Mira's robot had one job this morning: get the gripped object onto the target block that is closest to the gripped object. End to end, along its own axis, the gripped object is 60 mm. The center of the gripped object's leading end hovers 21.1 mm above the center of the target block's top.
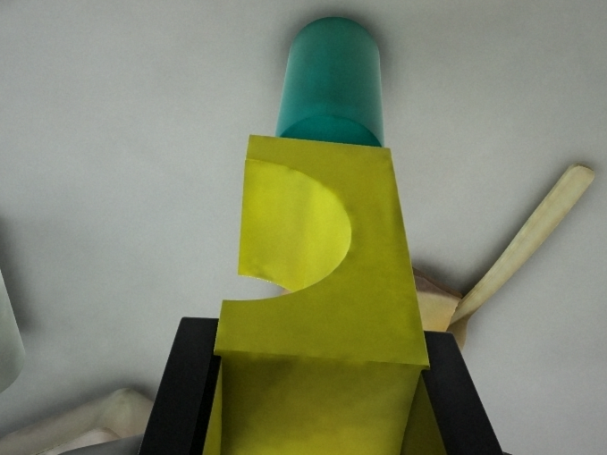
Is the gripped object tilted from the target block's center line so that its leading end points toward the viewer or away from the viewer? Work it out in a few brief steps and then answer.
If it were straight, the gripped object would be seen about 37° from end-on
It's seen about 34° from end-on
Its rear end leans 37 - 34 = 3° toward the viewer, so its leading end points away from the viewer
Final answer: away
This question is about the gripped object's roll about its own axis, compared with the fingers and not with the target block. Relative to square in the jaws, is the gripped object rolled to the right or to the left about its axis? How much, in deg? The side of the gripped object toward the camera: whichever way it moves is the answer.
right, 1°
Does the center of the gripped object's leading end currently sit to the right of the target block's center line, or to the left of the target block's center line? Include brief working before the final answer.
Leading end at (312, 199), target block at (327, 166)
Gap along the axis ≈ 21.1 mm
Pushed straight on, it lands at (316, 147)
Its miss has a component of 12.5 px to the left
Scale that way ≈ 4.13 px/mm
Offset = 12.5 / 4.13 = 3.0 mm
Final answer: left
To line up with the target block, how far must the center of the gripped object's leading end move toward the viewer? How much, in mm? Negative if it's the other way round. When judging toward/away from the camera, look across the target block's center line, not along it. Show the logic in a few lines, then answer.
Leading end at (312, 199), target block at (327, 166)
Gap along the axis ≈ 21.1 mm
Pushed straight on, it lands at (316, 147)
Its miss has a component of 19.0 px toward the viewer
Scale that way ≈ 3.46 px/mm
Offset = 19.0 / 3.46 = 5.5 mm
Final answer: -5.5
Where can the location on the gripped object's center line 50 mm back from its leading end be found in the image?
(312, 375)
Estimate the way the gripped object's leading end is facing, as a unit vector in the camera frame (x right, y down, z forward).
[0.00, -0.55, 0.83]
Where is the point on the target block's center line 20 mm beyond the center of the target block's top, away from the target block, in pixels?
(325, 217)
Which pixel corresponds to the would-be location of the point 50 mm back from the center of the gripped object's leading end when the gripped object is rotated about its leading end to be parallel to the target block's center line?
(300, 386)
